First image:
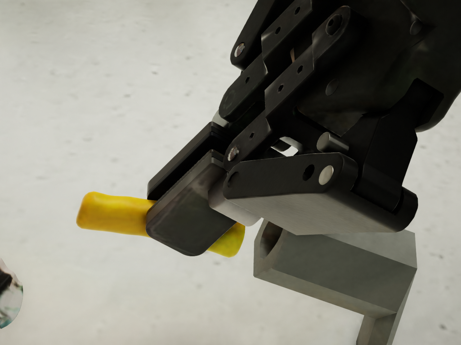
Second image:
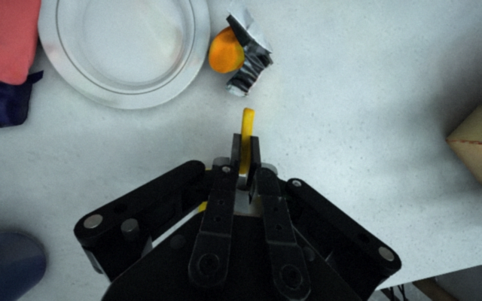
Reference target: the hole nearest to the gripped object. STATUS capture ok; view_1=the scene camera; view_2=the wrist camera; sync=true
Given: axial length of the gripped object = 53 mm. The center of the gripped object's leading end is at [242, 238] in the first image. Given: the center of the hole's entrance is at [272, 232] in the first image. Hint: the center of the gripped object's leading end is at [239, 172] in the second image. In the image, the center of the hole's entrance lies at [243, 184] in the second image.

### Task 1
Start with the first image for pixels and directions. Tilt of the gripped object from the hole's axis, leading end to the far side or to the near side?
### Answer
near side

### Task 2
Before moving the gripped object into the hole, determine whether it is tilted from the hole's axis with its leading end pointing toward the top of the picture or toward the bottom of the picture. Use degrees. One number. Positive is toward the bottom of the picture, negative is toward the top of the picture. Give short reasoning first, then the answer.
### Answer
Leading end at [242, 238]
50 mm back along its center line: [89, 209]
If it were straight, that would be at [97, 187]
The difference has a component of 23.5 px toward the bottom of the picture
At about 3.2 px/mm, that's 23.5 / 3.2 = 7.3 mm
Its rear end leans asin(7.3 / 50) = 8° that way, so its leading end points toward the top of the picture
Final answer: -8

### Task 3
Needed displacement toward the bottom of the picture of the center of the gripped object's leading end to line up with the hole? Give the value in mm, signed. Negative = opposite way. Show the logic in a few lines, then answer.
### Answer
Leading end at [242, 238], hole at [272, 232]
Gap along the axis ≈ 9.2 mm
Pushed straight in, it lands at [268, 248]
Its miss has a component of 15.9 px toward the bottom of the picture
Scale that way ≈ 3.11 px/mm
Offset = 15.9 / 3.11 = 5.1 mm
Final answer: -5.1

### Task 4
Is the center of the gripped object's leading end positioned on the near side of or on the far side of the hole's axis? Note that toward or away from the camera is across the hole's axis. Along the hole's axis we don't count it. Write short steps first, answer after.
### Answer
The first image: leading end at [242, 238], hole at [272, 232]
The second image: leading end at [239, 172], hole at [243, 184]
Let g be the gap along the axis, d the offset away from the first image's camera, and s the offset downward in the first image
s ≈ 5.1 mm
In the first image it looks 8.2 mm out along the axis: 0.95 g + 0.31 d = 8.2
In the second image it looks -5.0 mm across the axis (right is positive): 0.64 d - 0.77 s = -5.0
Solving: g = 9.2 mm, d = -1.7 mm
Final answer: near side

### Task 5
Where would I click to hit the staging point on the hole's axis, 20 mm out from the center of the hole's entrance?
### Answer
[215, 212]

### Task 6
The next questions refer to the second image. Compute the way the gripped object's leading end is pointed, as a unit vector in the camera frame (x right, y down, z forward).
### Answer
[-0.15, 0.97, 0.21]

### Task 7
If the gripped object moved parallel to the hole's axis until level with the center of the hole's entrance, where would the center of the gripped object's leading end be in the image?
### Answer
[237, 182]
